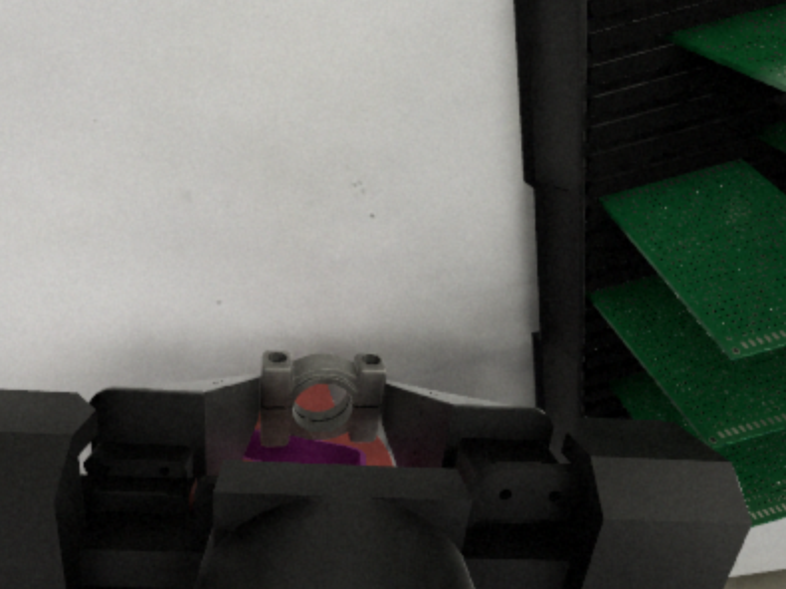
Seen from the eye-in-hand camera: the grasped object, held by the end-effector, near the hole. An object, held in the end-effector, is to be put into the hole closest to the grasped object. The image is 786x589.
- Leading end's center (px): (317, 436)
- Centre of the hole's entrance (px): (304, 453)
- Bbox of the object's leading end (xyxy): [260, 425, 374, 449]
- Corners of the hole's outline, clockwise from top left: (249, 428), (359, 449), (361, 478), (242, 457)
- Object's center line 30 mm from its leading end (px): (322, 377)
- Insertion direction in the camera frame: [-0.26, 0.85, 0.46]
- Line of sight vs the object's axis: 50°
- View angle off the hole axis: 47°
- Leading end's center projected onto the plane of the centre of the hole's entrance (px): (309, 463)
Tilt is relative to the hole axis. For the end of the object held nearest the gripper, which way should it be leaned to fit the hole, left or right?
right
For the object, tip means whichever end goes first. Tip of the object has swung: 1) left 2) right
2
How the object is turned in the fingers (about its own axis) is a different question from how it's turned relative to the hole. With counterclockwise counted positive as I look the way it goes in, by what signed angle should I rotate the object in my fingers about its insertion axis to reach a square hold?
-7°
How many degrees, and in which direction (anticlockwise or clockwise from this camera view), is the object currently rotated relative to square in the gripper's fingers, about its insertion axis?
7°, anticlockwise
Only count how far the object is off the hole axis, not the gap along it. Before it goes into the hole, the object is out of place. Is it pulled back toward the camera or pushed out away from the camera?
Pulled back
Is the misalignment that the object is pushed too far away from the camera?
No
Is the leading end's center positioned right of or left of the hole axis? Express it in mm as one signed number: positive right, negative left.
3
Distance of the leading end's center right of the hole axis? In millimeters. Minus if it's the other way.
3
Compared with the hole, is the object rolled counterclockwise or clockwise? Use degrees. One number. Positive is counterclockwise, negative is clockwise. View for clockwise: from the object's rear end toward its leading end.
8
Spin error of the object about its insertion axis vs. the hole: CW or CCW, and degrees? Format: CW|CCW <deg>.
CCW 8
